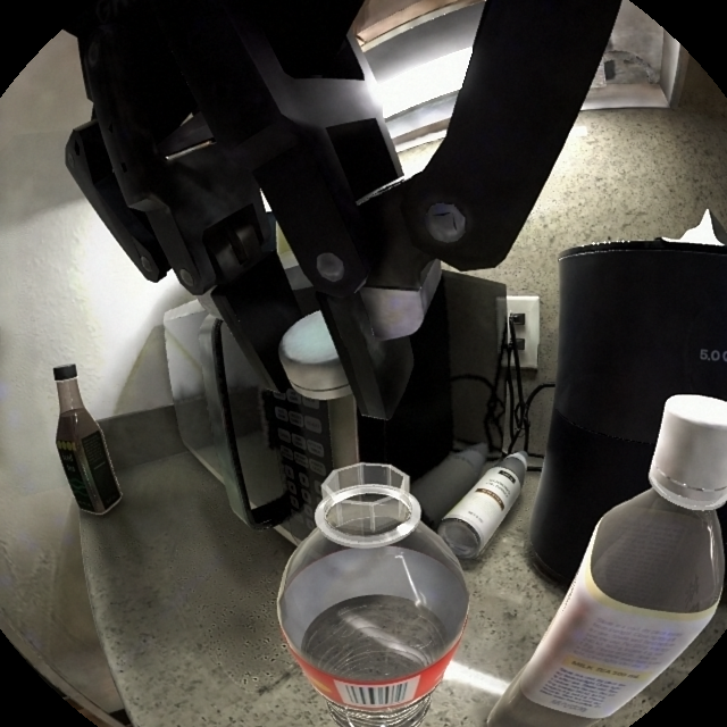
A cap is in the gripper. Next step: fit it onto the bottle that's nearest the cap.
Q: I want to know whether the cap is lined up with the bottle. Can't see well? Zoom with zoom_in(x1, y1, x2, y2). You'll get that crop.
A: zoom_in(200, 270, 480, 550)
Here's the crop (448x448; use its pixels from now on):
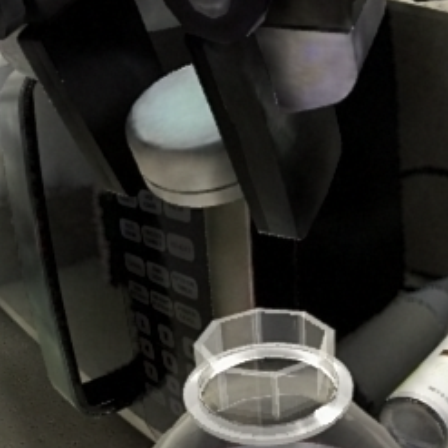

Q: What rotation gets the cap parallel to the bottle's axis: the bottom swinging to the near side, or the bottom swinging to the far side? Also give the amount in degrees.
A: 30° to the near side

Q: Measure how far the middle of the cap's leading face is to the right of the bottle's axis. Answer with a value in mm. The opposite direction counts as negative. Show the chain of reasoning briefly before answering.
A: Bottom at x=218, y=150, bottle at x=264, y=338
Gap along the axis ≈ 28.5 mm
Pushed straight on, it lands at x=229, y=295
Its miss has a component of 31.8 px left
Scale that way ≈ 5.62 px/mm
Offset = 31.8 / 5.62 = 5.7 mm
Answer: -5.7

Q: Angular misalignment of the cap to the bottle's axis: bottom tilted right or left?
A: Right

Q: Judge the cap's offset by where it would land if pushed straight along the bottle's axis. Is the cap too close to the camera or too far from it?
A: Too far

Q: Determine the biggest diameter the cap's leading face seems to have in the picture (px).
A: 157

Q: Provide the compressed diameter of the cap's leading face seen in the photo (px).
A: 95

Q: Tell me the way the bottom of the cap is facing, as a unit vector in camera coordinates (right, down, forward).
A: [0.22, 0.75, 0.63]

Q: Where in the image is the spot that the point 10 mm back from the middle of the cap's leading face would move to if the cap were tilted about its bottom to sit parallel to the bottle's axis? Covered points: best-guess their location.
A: x=214, y=94
